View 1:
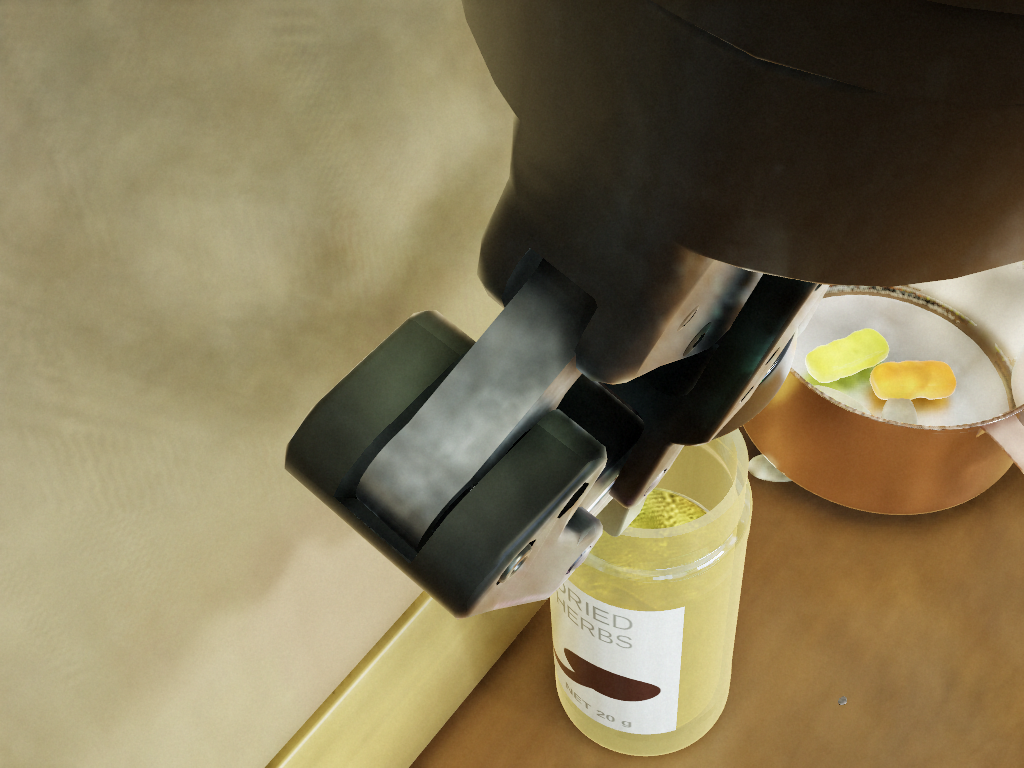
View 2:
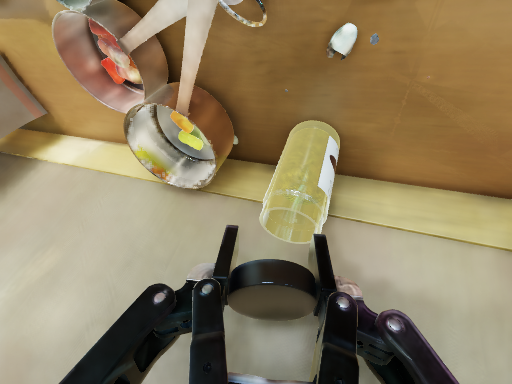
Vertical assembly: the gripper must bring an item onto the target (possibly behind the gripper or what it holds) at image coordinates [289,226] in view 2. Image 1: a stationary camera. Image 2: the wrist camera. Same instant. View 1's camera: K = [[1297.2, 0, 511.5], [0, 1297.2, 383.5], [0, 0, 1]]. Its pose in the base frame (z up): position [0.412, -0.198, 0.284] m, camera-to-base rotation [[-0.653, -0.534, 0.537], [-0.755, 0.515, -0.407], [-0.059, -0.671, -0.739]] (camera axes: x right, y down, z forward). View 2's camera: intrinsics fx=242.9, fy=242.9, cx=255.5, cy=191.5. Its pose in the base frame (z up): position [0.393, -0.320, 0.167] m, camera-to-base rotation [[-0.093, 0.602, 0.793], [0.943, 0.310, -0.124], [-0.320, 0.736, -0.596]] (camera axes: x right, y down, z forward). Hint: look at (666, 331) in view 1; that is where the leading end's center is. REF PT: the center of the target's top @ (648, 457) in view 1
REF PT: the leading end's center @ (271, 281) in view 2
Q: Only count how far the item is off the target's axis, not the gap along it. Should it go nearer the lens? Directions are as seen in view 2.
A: No
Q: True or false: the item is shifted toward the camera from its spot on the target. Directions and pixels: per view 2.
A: True
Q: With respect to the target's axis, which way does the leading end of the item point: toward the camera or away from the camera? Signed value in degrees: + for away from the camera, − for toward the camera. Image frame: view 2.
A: 8
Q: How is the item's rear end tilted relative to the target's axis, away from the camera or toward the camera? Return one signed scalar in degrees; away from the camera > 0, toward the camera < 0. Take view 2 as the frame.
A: -8
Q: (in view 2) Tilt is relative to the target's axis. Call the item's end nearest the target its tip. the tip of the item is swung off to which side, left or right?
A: left
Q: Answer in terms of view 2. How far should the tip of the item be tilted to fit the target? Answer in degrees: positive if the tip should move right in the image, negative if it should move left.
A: +15°
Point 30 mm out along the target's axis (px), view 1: (651, 350)
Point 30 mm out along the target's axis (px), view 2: (275, 272)
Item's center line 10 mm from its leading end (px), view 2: (271, 300)
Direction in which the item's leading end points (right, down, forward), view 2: [0.06, -0.69, 0.72]
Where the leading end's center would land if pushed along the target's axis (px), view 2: (288, 224)
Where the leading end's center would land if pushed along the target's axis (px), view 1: (661, 462)
